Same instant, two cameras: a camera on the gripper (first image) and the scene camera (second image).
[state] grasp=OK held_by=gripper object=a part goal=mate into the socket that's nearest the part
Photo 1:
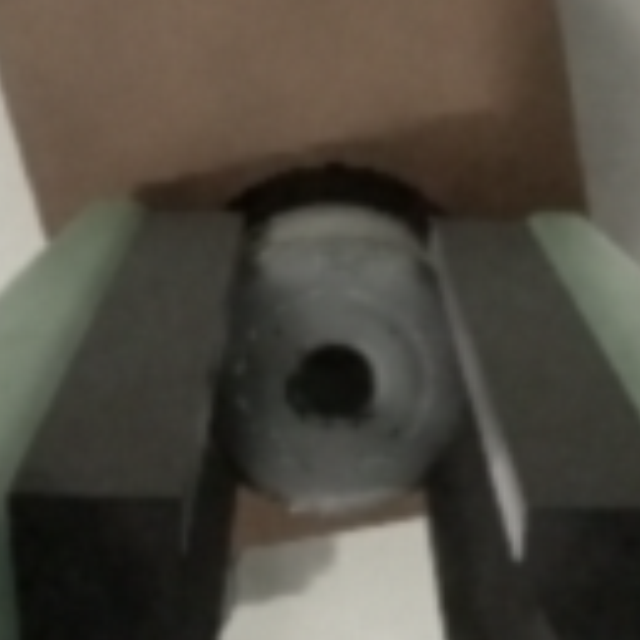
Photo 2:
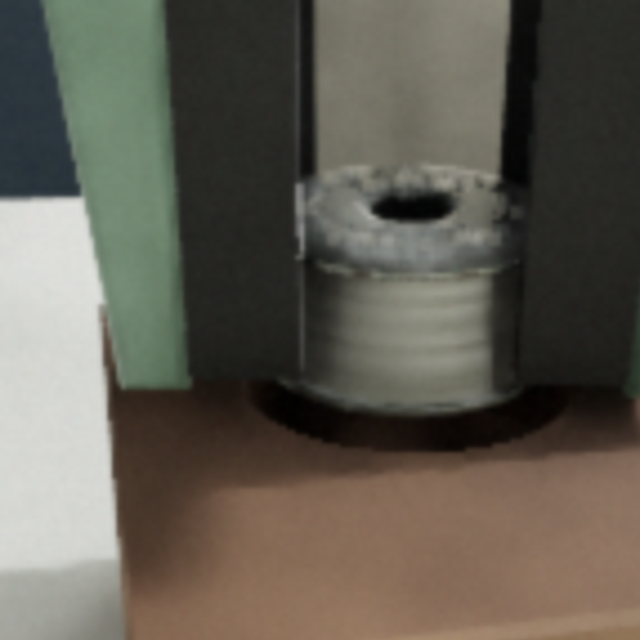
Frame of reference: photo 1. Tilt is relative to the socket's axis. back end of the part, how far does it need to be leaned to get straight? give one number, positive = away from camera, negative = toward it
+4.6°
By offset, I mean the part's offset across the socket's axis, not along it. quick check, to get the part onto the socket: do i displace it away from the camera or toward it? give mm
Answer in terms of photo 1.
toward the camera, 1.5 mm
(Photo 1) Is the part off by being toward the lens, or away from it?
Away from the lens, 1.5 mm.
